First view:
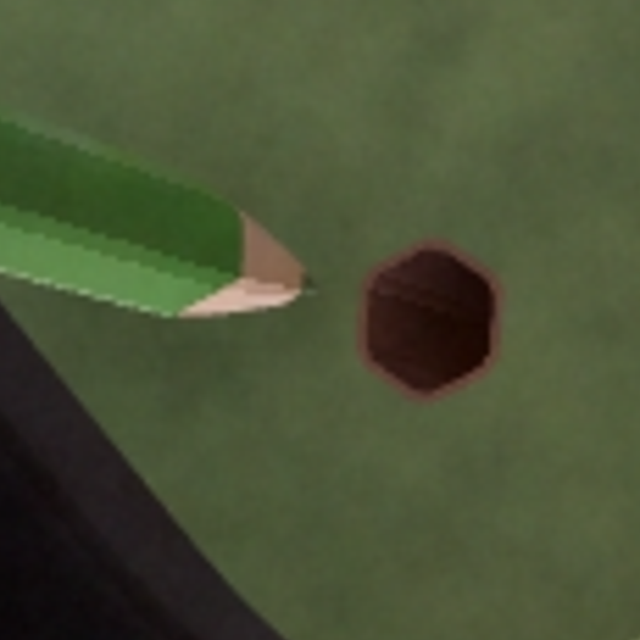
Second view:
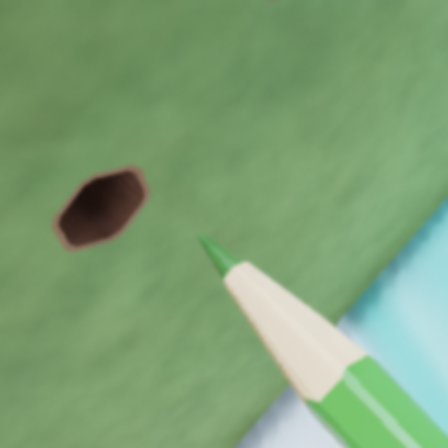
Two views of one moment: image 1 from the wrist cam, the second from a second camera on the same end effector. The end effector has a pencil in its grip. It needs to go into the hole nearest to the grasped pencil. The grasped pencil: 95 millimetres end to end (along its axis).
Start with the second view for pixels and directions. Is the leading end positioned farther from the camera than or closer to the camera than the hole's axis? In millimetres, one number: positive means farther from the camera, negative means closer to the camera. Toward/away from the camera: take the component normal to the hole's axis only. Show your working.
The second view: leading end at (199, 234), hole at (102, 209)
The first view: leading end at (313, 289), hole at (429, 320)
Let g be the gap along the axis, d the offset away from the second view's camera, and s the offset to the right in the second view
s ≈ 4.8 mm
In the second view it looks 6.8 mm out along the axis: 0.86 g + 0.51 d - 0.01 s = 6.8
In the first view it looks 0.4 mm across the axis (down is positive): -0.91 d + 0.42 s = 0.4
Solving: g = 6.9 mm, d = 1.8 mm
Final answer: 1.8
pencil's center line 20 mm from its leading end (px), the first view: (178, 245)
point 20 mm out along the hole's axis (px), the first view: (304, 280)
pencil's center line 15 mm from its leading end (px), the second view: (306, 347)
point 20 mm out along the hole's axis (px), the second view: (250, 362)
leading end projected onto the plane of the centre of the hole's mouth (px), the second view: (149, 183)
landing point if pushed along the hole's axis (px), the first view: (355, 302)
